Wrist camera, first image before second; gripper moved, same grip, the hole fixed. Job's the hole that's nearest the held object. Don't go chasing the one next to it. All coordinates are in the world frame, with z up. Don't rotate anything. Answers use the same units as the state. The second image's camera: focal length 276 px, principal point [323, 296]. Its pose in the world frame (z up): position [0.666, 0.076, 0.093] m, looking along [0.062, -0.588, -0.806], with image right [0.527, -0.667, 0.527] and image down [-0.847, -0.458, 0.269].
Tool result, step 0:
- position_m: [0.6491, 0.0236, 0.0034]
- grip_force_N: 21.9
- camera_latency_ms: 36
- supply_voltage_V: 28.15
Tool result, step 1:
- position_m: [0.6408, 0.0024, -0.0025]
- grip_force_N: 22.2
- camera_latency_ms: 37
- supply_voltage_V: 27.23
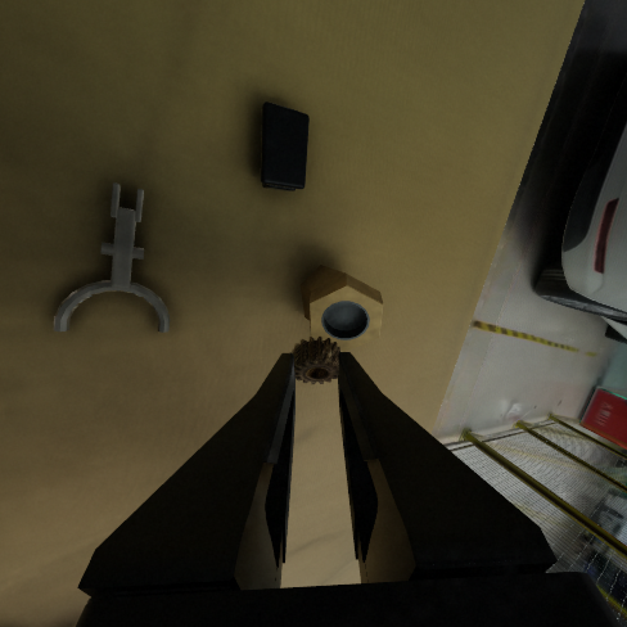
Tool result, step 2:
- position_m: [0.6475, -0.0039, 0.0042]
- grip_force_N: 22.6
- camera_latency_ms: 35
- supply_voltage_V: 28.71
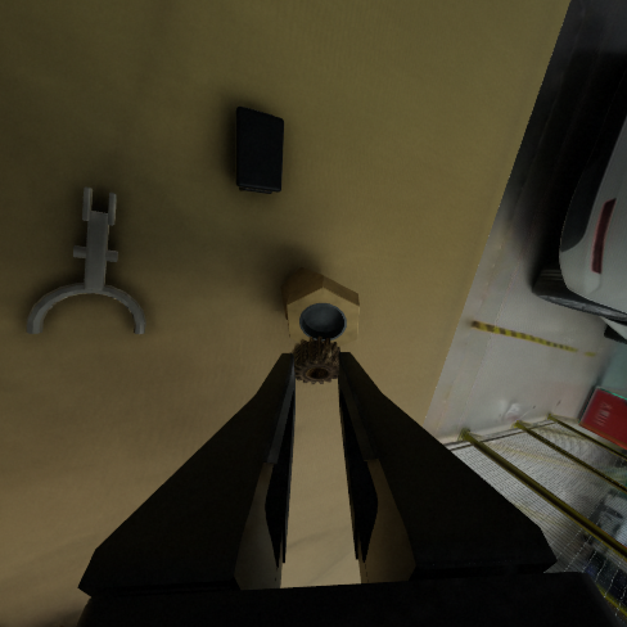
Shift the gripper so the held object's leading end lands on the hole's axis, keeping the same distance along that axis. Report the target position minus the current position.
[0.0006, -0.0015, 0.0009]
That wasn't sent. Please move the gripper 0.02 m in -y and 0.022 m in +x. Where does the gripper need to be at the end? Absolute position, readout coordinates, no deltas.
[0.6695, -0.0239, 0.0042]
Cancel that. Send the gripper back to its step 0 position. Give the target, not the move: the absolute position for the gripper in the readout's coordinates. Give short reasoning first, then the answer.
Now at [0.6475, -0.0039, 0.0042]
Move by [0.0016, 0.0275, -0.0008]
x: 0.6475 + 0.0016 = 0.6491
y: -0.0039 + 0.0275 = 0.0236
z: 0.0042 - 0.0008 = 0.0034
Answer: [0.6491, 0.0236, 0.0034]
